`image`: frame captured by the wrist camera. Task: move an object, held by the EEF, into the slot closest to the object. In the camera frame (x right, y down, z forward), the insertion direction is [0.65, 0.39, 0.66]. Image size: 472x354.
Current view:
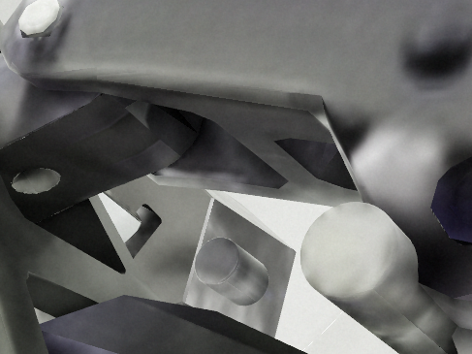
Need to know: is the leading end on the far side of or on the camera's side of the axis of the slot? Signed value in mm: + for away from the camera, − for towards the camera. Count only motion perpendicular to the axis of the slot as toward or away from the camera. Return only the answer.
-4.6
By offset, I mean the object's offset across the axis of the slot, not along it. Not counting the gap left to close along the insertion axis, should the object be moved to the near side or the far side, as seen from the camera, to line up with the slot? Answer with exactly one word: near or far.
far
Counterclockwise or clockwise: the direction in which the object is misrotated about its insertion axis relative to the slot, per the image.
clockwise
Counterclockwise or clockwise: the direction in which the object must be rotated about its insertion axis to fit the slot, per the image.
counterclockwise
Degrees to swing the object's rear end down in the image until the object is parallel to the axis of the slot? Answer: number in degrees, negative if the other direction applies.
7
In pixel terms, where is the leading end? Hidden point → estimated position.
(122,237)
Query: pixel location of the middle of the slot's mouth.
(129,241)
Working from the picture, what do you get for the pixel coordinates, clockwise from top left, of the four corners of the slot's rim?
(144,201), (163,220), (115,281), (98,260)
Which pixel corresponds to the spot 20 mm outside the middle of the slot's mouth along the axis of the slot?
(63,206)
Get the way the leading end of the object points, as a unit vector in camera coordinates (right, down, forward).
[0.61, 0.50, 0.61]
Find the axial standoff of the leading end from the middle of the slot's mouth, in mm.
6.6
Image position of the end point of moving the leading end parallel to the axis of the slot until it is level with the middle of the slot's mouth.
(143,248)
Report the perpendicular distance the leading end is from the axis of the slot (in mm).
4.6
